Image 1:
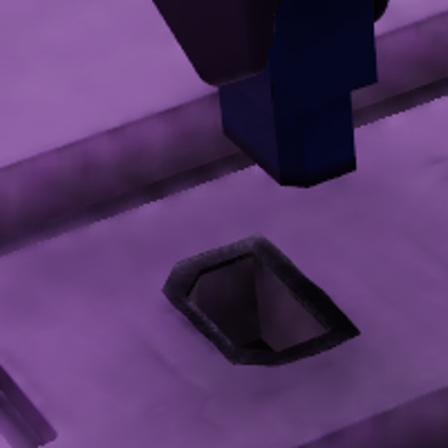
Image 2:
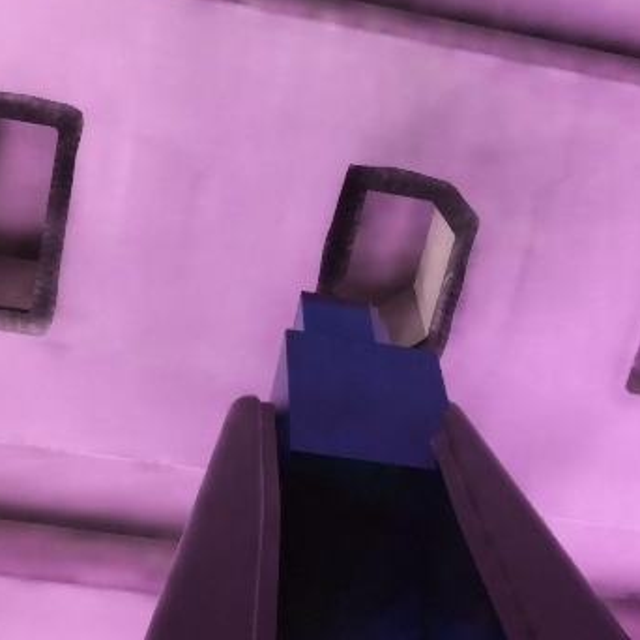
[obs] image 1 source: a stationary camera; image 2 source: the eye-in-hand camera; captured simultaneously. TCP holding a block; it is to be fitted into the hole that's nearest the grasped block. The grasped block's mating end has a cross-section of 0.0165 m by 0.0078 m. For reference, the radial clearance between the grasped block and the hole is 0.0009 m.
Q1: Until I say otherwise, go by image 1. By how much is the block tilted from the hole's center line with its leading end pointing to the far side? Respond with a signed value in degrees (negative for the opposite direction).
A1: 0
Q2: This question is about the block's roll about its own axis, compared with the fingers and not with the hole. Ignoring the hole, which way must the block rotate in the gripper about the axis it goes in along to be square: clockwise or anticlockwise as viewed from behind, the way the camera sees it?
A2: anticlockwise
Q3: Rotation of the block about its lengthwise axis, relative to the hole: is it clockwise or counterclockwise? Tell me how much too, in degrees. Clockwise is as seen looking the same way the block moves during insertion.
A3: 1° counterclockwise
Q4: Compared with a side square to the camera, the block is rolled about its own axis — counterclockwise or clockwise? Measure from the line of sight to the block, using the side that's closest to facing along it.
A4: counterclockwise
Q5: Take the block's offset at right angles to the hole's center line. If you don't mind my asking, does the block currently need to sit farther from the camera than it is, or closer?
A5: closer
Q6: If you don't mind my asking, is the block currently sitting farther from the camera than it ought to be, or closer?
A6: farther
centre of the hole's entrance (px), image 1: (251, 305)
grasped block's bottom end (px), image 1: (284, 147)
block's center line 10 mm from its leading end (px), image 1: (276, 63)
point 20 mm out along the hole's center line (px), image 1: (231, 143)
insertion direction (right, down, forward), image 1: [0.07, 0.79, 0.61]
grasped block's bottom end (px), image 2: (326, 381)
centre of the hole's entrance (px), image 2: (394, 282)
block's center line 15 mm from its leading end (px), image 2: (336, 486)
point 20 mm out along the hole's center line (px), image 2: (419, 395)
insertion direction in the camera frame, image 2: [-0.10, -0.41, 0.91]
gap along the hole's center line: 0.0156 m
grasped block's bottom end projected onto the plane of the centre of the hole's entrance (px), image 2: (317, 294)
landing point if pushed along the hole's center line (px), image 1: (297, 271)
